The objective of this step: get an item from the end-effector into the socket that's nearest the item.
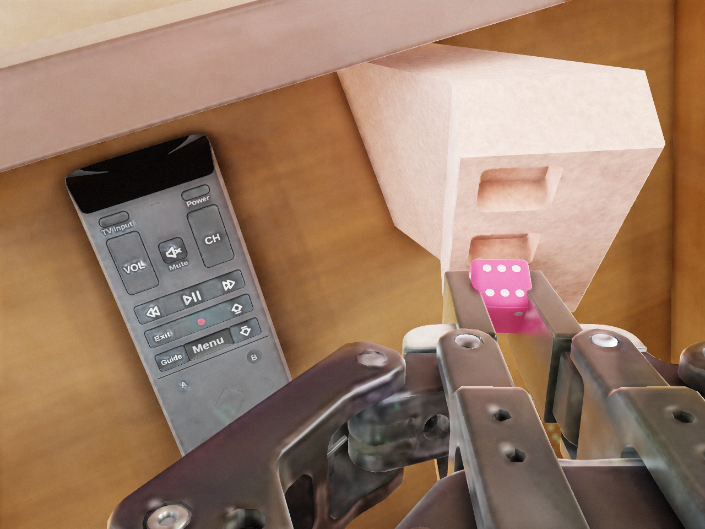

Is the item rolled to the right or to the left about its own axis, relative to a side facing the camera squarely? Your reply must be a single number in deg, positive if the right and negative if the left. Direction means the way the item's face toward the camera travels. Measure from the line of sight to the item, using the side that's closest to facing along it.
15
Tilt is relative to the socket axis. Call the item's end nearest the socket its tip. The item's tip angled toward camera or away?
away
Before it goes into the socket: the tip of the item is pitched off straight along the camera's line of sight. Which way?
Away from the lens
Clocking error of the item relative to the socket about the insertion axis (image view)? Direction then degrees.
CW 5 deg
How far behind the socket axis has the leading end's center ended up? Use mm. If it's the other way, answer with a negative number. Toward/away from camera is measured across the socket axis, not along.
-3.6
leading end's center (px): [494, 272]
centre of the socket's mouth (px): [502, 250]
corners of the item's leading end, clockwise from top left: [471, 255], [528, 257], [516, 288], [462, 287]
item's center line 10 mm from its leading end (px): [499, 306]
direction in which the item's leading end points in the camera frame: [0.02, -0.81, 0.58]
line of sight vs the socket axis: 62°
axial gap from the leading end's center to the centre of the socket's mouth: 8.0 mm
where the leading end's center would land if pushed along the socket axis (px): [491, 245]
